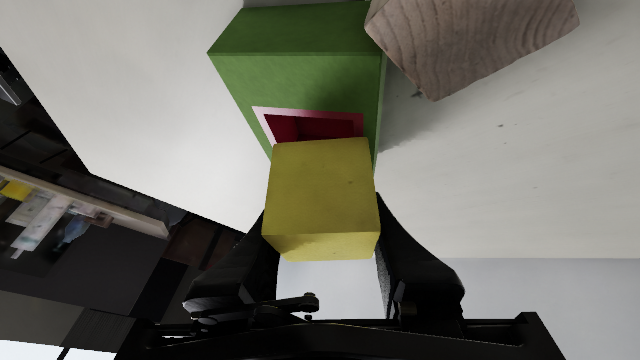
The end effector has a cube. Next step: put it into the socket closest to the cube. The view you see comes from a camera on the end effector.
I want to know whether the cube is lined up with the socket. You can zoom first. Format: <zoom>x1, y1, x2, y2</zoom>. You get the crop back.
<zoom>190, 40, 440, 290</zoom>
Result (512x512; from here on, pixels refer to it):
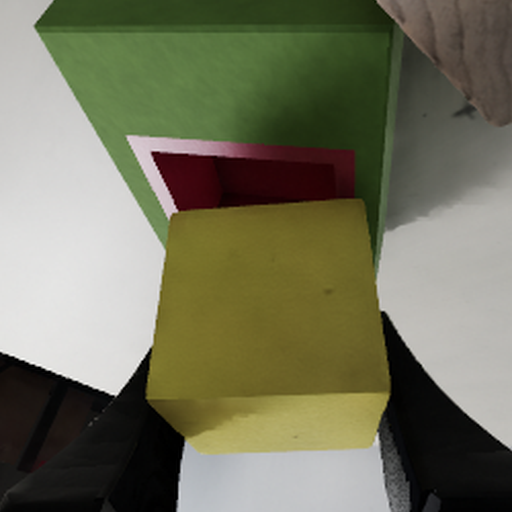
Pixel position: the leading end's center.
[273, 260]
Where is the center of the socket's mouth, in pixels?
[253, 218]
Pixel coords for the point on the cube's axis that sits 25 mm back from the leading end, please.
[274, 322]
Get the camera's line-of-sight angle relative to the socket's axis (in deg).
55
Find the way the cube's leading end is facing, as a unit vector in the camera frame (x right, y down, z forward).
[0.00, -0.85, 0.53]
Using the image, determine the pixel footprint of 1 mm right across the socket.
2.8
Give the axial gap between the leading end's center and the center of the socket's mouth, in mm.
11.6
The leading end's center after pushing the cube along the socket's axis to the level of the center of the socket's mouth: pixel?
[281, 234]
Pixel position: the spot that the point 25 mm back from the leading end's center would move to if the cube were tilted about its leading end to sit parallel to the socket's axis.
[256, 322]
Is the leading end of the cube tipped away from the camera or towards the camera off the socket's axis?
away
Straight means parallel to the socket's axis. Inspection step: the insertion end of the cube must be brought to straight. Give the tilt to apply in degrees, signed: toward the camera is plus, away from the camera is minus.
6°
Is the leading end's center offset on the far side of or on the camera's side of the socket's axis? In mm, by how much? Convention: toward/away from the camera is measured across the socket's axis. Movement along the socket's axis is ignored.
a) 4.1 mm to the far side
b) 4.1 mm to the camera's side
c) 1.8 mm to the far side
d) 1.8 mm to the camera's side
a
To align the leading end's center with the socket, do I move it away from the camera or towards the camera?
towards
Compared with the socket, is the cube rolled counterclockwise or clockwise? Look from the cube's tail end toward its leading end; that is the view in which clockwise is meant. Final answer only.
clockwise
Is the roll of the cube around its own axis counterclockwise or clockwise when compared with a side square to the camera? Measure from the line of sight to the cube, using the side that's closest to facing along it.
counterclockwise
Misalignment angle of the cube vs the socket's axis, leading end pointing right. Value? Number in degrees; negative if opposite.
-13
